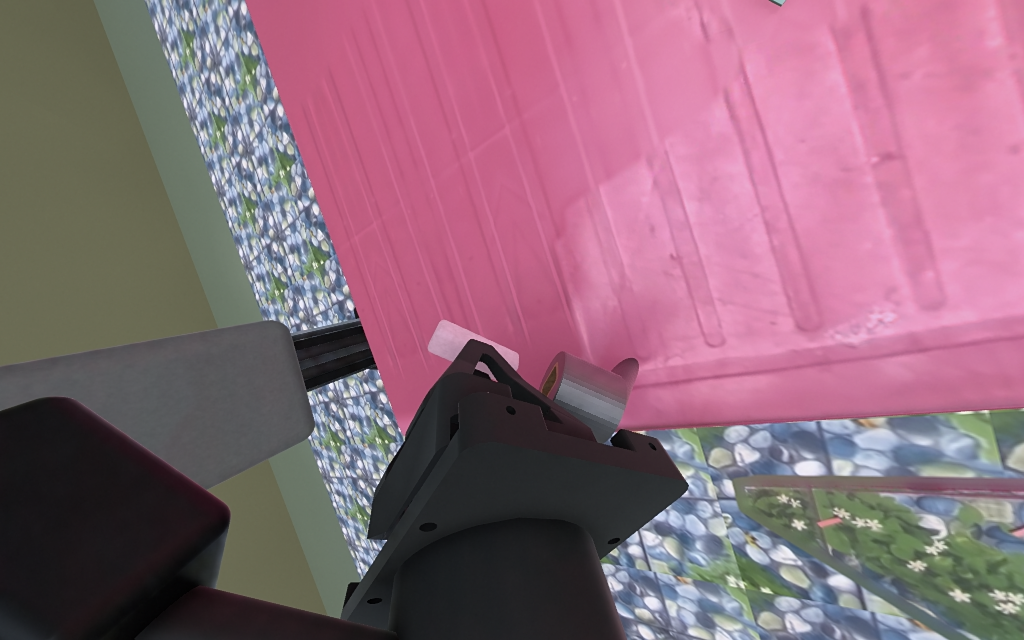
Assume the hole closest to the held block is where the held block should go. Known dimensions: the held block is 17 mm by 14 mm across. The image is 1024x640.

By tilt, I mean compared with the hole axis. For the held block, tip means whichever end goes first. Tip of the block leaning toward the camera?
No
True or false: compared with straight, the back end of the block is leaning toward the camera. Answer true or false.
true
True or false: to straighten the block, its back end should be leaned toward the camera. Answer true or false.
false
